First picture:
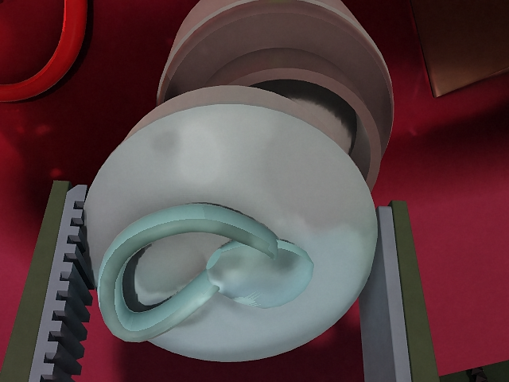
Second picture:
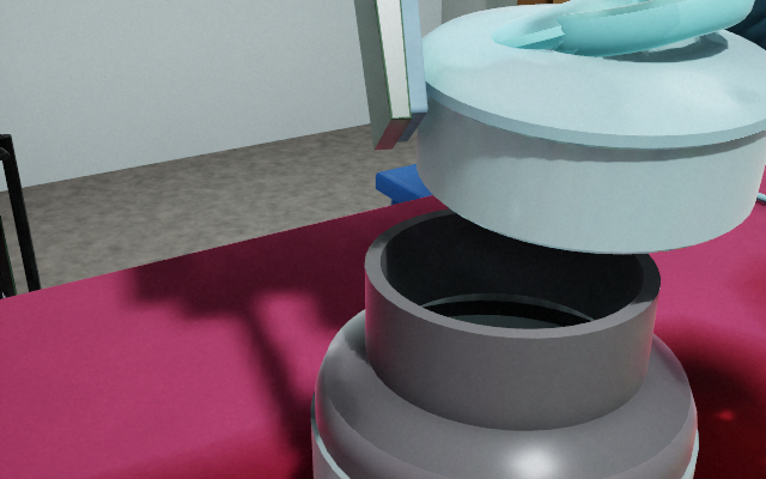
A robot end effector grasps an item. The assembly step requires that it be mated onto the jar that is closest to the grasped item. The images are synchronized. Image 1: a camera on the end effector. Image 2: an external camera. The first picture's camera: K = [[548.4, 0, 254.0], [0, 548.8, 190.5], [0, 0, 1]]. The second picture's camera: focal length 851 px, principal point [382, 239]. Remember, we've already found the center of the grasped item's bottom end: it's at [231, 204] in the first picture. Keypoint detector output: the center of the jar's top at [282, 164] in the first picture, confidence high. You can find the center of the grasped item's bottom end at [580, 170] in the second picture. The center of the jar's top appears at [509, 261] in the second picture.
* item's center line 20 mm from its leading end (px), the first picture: [230, 243]
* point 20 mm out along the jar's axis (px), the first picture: [287, 201]
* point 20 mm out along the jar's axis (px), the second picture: [516, 165]
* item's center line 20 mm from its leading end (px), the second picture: [594, 72]
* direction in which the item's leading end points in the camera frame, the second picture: [-0.01, 0.86, 0.51]
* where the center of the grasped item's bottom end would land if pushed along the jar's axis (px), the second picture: [571, 248]
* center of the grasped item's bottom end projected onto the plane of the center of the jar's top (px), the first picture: [231, 173]
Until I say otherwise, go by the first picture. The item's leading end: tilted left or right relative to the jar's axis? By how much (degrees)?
left, 1°
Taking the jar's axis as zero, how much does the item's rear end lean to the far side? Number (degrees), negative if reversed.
-5
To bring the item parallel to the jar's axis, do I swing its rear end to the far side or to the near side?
far side
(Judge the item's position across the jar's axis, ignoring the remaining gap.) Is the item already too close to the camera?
No
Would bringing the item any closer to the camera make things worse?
No
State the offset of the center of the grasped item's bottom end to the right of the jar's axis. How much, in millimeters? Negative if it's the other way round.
-14.7
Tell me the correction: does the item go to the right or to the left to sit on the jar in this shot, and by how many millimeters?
To the right, 14.7 millimeters
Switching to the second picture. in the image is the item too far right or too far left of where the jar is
too far right
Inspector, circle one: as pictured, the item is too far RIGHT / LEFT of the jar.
Right
